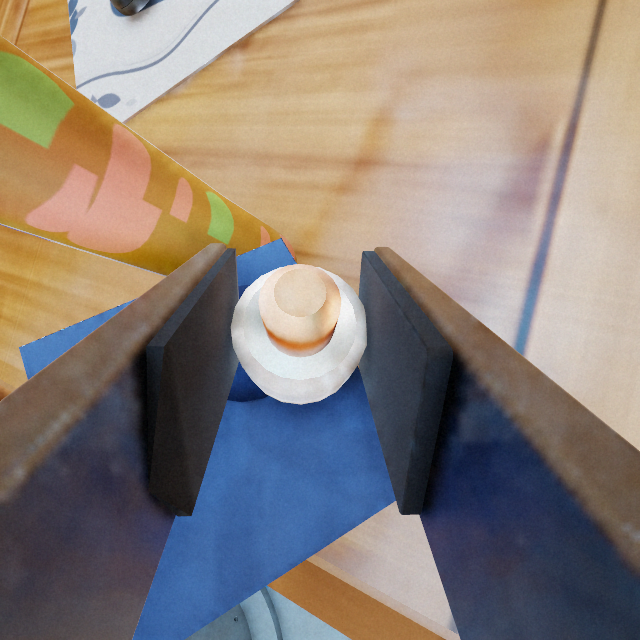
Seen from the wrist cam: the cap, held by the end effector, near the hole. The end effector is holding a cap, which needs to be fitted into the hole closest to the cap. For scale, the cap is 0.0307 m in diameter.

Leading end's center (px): [300, 345]
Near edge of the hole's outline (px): [255, 400]
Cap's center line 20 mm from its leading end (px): [300, 321]
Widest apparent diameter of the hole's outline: 126 px
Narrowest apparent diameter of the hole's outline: 115 px
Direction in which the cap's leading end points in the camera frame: [-0.05, 0.33, 0.94]
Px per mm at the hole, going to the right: 3.4
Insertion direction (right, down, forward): [-0.06, 0.37, 0.93]
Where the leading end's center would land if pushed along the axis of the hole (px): [299, 356]

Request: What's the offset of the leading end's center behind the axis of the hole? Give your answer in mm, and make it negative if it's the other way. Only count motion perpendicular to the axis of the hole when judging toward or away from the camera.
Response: -8.3

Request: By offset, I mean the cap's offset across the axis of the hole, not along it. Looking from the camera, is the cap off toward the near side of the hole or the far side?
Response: Near side

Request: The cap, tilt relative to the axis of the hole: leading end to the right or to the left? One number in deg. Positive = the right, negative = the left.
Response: 1

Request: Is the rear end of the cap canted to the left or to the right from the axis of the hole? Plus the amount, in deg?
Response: 1 degree left

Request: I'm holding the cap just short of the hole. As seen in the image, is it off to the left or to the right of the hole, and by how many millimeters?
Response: To the right, 14.8 mm

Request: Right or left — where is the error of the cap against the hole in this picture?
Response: Right

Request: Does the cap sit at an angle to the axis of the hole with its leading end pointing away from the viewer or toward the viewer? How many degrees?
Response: 2 degrees away
